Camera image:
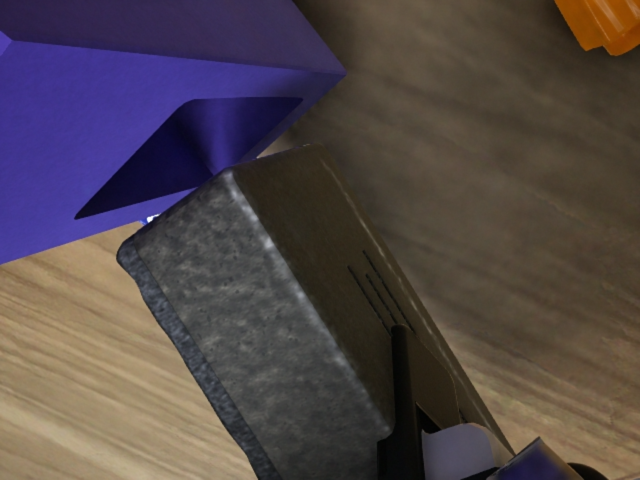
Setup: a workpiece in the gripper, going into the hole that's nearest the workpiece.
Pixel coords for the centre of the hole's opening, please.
[205, 150]

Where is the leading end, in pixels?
[228, 185]

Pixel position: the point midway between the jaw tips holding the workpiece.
[363, 380]

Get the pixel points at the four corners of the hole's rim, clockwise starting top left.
[187, 97], [308, 96], [215, 182], [67, 222]

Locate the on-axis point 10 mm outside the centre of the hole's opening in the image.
[235, 189]

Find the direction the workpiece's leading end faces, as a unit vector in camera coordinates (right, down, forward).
[-0.53, -0.85, -0.04]

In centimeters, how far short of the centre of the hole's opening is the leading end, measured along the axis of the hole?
0.76 cm

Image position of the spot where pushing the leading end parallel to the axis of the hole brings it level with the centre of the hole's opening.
[206, 157]

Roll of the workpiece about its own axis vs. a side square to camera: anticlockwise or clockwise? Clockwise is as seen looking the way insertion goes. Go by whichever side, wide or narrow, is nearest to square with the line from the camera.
anticlockwise

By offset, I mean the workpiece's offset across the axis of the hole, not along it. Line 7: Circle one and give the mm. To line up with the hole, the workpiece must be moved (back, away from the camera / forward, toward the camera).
Forward, toward the camera, 5.0 mm

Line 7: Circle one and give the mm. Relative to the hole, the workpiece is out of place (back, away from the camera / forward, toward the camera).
Back, away from the camera, 5.0 mm

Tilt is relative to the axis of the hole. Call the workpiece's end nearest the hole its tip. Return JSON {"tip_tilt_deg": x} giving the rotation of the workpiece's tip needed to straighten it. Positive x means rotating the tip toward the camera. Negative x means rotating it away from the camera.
{"tip_tilt_deg": -4.0}

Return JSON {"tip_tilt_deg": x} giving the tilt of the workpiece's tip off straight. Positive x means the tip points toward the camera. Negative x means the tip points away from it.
{"tip_tilt_deg": 4.0}

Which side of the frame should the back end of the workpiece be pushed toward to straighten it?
Right
